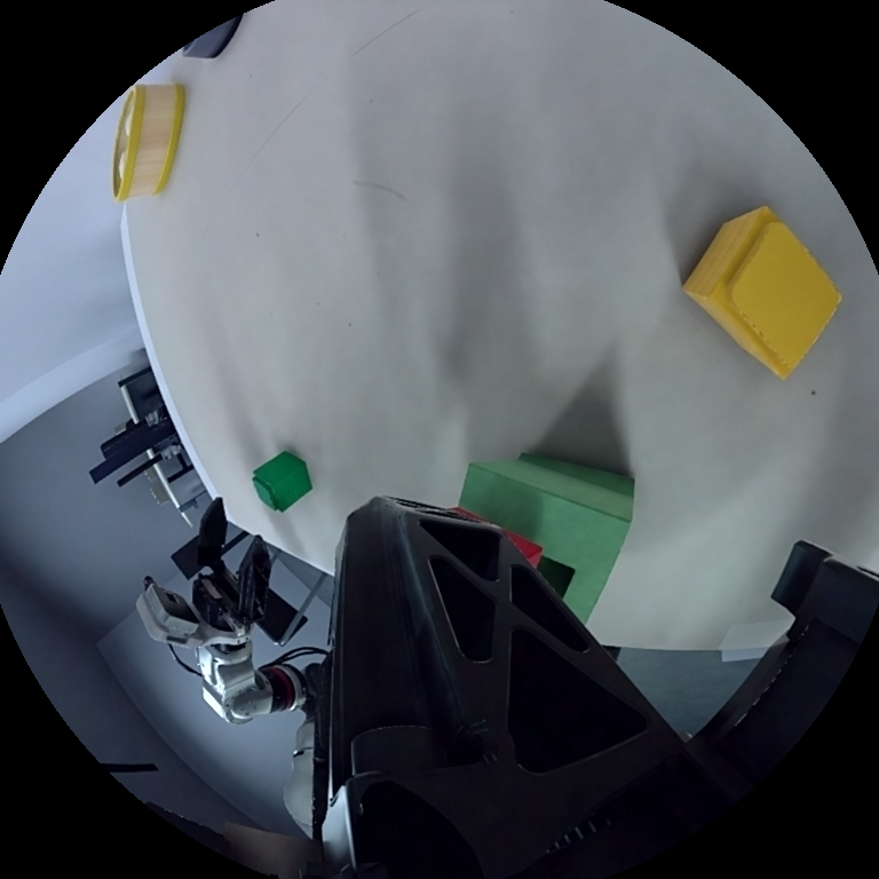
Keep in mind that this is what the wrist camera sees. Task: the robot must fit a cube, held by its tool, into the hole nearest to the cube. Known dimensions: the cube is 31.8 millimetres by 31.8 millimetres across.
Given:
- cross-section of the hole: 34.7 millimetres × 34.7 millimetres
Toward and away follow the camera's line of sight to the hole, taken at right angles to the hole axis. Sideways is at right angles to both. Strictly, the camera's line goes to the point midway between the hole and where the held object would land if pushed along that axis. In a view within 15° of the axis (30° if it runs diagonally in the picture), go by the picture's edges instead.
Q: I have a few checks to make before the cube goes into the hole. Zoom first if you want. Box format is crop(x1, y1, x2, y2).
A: crop(370, 410, 700, 740)
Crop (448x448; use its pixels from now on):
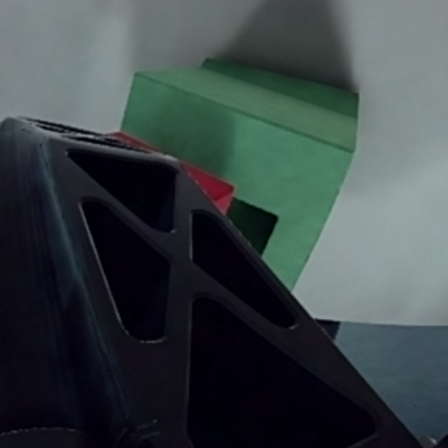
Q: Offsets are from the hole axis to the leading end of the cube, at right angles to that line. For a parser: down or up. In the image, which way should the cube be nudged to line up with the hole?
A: down
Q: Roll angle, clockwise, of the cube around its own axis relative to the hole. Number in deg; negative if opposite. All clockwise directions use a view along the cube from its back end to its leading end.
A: 0
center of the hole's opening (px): (187, 248)
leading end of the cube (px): (152, 218)
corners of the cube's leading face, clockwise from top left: (117, 130), (236, 186), (185, 304), (85, 239)
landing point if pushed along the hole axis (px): (165, 209)
